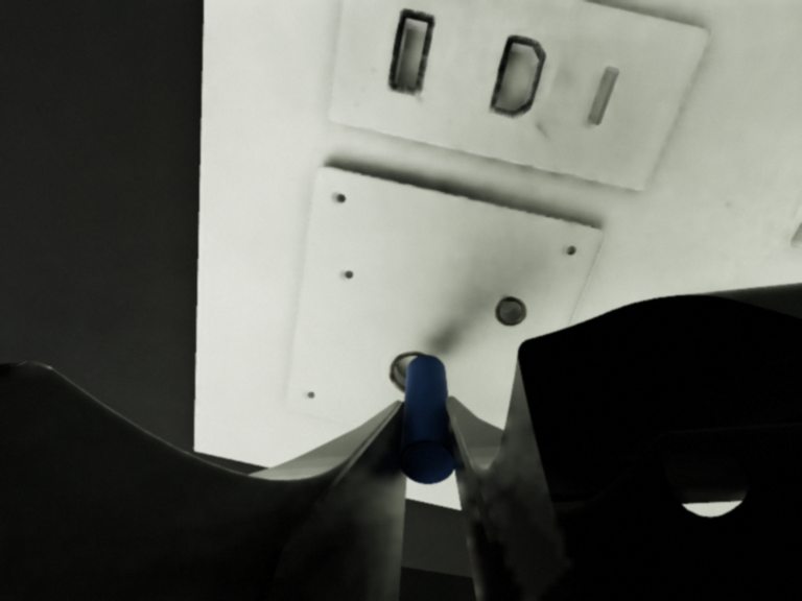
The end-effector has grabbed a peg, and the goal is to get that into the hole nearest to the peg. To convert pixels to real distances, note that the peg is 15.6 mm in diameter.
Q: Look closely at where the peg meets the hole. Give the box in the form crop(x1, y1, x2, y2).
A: crop(310, 270, 540, 500)
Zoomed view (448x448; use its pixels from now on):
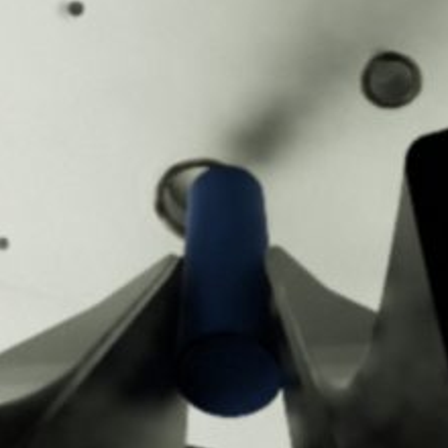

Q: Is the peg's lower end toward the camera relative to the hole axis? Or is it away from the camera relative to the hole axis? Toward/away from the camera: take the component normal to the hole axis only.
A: Toward

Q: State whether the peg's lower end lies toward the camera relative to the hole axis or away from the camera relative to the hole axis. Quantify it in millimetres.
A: Toward, 8 mm
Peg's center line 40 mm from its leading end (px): [227, 332]
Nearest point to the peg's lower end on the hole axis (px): [200, 229]
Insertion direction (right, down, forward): [0.07, -0.33, 0.94]

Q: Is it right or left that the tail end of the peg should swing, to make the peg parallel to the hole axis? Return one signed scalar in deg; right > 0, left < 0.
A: -1
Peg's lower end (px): [226, 197]
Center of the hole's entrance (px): [202, 201]
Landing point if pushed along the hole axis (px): [226, 171]
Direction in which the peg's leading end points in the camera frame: [0.06, -0.34, 0.94]
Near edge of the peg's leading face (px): [227, 164]

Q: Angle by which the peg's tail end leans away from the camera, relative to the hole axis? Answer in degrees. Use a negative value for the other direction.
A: 0

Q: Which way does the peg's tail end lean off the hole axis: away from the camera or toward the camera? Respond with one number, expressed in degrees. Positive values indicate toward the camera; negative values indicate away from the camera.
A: 0
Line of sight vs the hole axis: 31°
